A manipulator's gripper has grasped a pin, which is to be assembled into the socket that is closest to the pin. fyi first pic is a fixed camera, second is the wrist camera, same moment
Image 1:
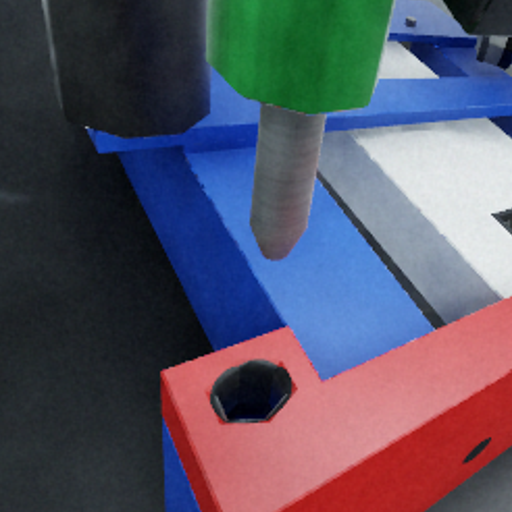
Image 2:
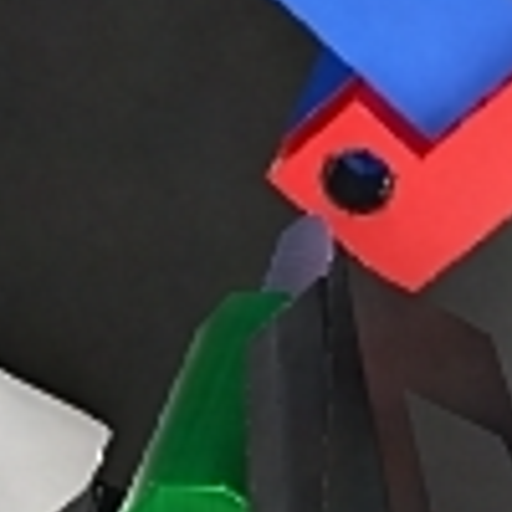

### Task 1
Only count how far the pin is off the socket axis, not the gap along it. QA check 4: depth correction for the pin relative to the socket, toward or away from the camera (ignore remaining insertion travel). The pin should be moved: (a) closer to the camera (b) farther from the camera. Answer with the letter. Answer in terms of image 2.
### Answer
b

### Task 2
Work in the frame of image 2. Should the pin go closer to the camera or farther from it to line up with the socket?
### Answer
Farther

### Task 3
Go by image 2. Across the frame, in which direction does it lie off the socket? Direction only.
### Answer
left

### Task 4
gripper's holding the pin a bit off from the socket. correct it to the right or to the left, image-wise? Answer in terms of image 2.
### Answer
to the right

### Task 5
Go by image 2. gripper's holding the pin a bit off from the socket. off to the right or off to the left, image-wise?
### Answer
to the left
